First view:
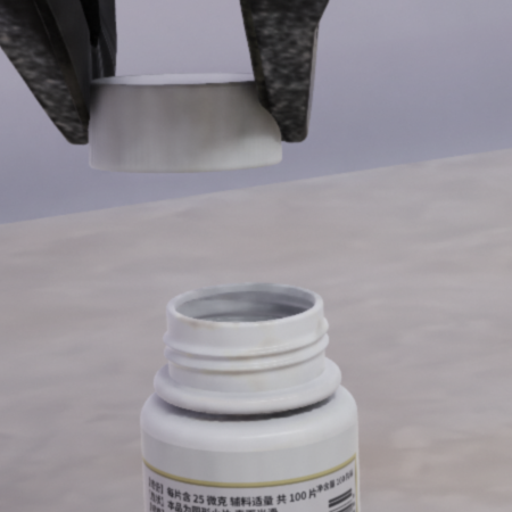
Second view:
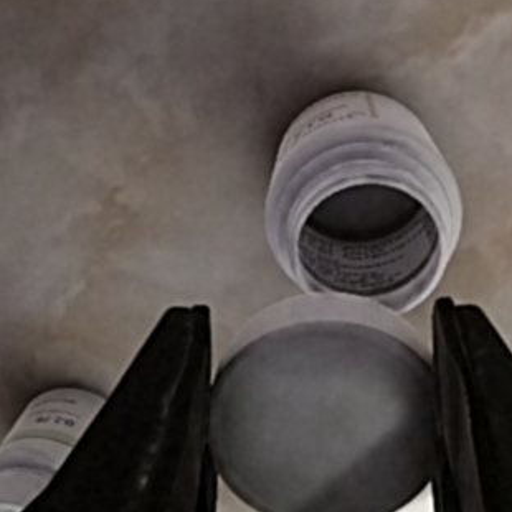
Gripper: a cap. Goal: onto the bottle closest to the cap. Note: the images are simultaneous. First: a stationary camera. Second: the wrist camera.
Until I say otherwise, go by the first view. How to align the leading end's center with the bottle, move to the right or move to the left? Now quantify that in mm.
8.2 mm right
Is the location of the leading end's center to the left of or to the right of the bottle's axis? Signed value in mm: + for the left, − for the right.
8.2
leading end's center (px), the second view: (327, 394)
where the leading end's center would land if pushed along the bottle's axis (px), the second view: (327, 320)
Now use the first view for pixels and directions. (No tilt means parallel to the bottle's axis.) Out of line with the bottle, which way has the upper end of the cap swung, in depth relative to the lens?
Away from the lens
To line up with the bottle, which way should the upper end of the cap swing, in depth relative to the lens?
Toward the lens
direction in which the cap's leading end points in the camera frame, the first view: [0.03, 0.99, 0.12]
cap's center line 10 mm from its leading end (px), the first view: (183, 96)
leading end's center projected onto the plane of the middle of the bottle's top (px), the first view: (192, 323)
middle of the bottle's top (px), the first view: (244, 302)
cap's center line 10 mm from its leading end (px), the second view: (327, 423)
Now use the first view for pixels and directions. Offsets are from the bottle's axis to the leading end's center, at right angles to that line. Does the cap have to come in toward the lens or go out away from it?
out
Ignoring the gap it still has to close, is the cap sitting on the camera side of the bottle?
Yes
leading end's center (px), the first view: (185, 163)
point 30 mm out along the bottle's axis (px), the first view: (237, 112)
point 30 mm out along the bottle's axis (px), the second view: (381, 330)
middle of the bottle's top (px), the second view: (369, 250)
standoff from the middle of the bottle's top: 24.8 mm
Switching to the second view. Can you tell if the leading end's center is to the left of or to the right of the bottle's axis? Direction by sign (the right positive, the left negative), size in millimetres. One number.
-7.1
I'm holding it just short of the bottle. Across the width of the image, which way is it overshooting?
To the left.
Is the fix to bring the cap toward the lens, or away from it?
Toward the lens, 11.4 mm.
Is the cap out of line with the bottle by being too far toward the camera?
No
